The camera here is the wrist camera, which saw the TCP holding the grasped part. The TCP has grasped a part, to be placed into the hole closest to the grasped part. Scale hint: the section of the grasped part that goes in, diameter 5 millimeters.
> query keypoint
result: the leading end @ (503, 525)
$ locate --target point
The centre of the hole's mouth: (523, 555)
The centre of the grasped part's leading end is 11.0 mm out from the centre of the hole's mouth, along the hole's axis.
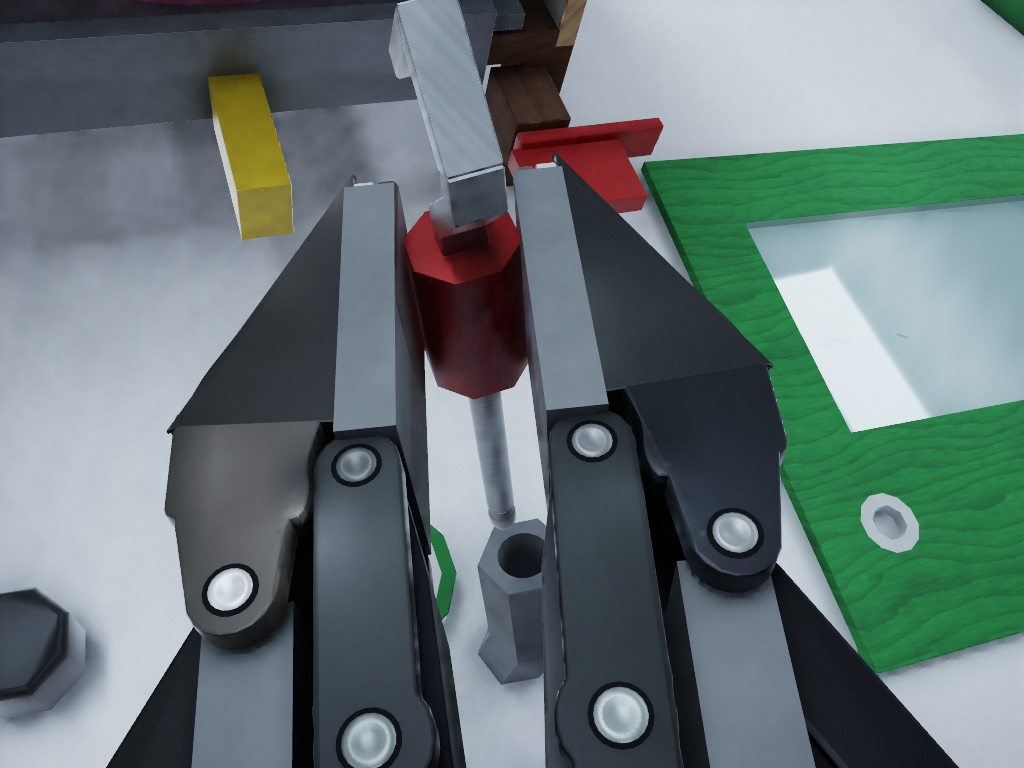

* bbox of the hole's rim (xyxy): [497, 533, 549, 578]
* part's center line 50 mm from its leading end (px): (479, 358)
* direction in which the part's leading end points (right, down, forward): [0.06, 0.61, 0.79]
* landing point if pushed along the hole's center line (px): (508, 557)
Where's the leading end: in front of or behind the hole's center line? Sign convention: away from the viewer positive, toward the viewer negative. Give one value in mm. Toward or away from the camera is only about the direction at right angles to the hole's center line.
0
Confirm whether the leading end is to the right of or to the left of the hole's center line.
left
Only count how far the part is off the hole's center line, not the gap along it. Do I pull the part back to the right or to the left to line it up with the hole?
right
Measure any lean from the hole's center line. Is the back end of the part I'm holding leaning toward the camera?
Yes.
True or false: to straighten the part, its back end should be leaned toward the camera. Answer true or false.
false
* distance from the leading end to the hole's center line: 3 mm
